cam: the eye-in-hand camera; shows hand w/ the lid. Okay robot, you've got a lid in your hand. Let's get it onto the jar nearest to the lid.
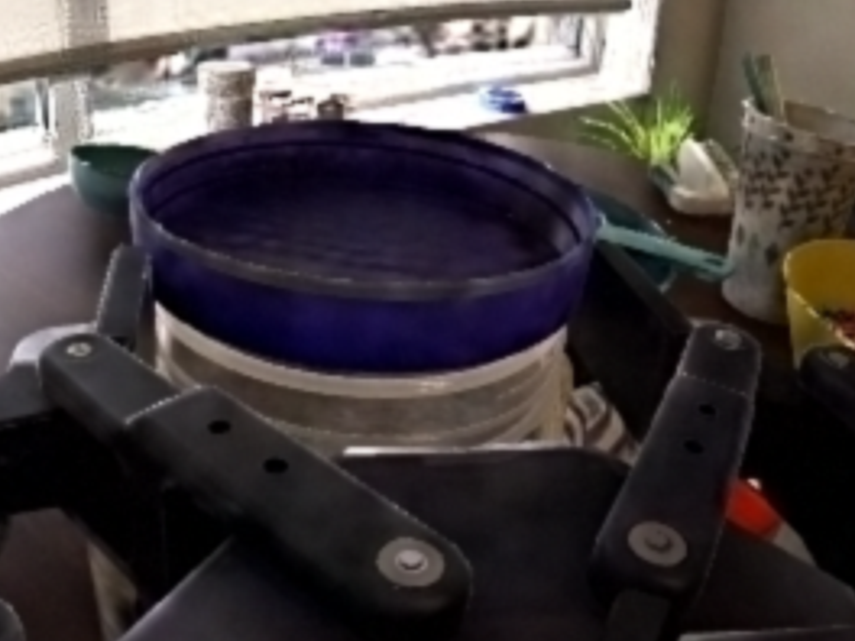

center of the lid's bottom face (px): x=359, y=257
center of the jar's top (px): x=359, y=265
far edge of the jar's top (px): x=364, y=189
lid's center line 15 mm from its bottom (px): x=364, y=188
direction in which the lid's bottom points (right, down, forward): [0.01, 0.86, 0.50]
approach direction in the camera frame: [0.01, 0.85, 0.52]

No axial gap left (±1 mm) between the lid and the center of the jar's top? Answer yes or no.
no
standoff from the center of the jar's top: 4 mm
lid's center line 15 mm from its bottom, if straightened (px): x=364, y=189
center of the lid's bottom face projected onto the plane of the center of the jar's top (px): x=358, y=276

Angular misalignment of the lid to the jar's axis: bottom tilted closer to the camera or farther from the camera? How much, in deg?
closer, 1.1°

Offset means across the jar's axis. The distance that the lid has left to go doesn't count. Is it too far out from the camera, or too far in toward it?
Too far in toward the camera, 5 mm.

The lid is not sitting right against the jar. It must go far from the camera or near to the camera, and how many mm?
Far from the camera, by 5 mm.
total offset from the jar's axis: 5 mm
